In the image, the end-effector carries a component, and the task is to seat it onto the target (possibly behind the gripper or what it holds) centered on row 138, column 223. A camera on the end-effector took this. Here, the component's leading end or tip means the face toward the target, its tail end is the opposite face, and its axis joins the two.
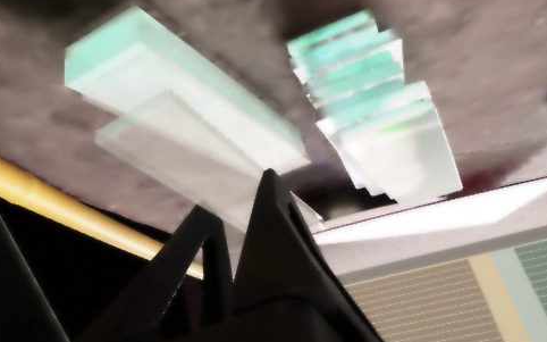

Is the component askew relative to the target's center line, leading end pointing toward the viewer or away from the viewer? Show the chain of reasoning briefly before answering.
If it were straight, the component would be seen about 71° from end-on
It's seen about 59° from end-on
Its tail end leans 71 - 59 = 12° toward the viewer, so its leading end points away from the viewer
Answer: away
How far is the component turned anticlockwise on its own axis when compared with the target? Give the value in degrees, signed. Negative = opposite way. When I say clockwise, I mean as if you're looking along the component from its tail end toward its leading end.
-1
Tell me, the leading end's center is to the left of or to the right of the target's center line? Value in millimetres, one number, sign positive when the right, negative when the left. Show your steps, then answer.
Leading end at (232, 183), target at (223, 138)
Gap along the axis ≈ 15.5 mm
Pushed straight on, it lands at (225, 147)
Its miss has a component of 0.3 px to the right
Scale that way ≈ 2.48 px/mm
Offset = 0.3 / 2.48 = 0.1 mm
Answer: 0.1
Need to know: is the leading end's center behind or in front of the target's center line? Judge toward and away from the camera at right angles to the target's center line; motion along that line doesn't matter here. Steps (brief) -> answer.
Leading end at (232, 183), target at (223, 138)
Gap along the axis ≈ 15.5 mm
Pushed straight on, it lands at (225, 147)
Its miss has a component of 9.1 px away from the viewer
Scale that way ≈ 1.04 px/mm
Offset = 9.1 / 1.04 = 8.8 mm
Answer: behind
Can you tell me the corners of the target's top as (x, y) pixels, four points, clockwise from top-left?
(79, 100), (153, 58), (312, 162), (261, 182)
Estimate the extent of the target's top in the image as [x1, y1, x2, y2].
[79, 58, 312, 182]
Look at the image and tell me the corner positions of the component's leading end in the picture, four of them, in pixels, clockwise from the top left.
(94, 130), (168, 87), (323, 218), (270, 240)
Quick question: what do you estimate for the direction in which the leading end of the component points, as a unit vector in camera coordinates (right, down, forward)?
[-0.15, -0.72, 0.68]
